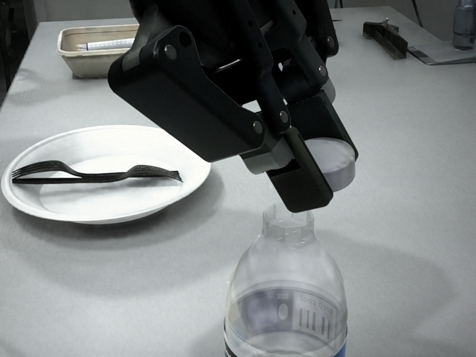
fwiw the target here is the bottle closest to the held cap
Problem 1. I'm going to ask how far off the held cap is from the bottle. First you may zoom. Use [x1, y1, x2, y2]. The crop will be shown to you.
[210, 90, 410, 290]
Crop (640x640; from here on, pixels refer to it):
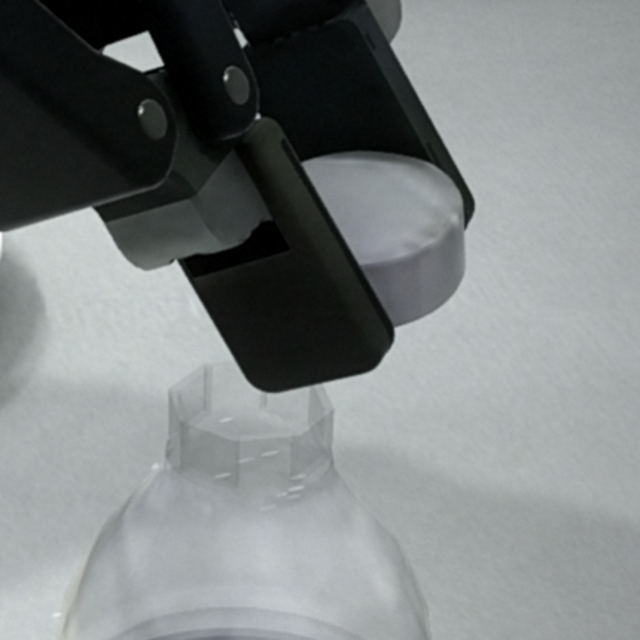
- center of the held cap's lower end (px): [360, 274]
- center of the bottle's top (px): [250, 398]
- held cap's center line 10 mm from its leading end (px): [355, 215]
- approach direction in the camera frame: [0.01, 0.89, 0.46]
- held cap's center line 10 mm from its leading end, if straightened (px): [363, 210]
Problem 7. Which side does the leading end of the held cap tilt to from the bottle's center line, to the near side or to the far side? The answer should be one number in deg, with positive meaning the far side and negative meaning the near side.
8
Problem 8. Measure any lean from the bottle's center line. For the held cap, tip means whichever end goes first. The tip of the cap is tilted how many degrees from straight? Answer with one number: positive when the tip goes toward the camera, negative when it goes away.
-8°
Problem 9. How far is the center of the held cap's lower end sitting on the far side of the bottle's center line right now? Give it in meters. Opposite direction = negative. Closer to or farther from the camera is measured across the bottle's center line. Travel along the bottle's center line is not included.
0.0030
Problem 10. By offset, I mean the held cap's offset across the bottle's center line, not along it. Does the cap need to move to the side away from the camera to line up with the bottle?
No
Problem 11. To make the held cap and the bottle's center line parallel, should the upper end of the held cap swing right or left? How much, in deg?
6° right
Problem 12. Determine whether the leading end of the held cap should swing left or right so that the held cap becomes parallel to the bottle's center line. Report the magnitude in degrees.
6° left
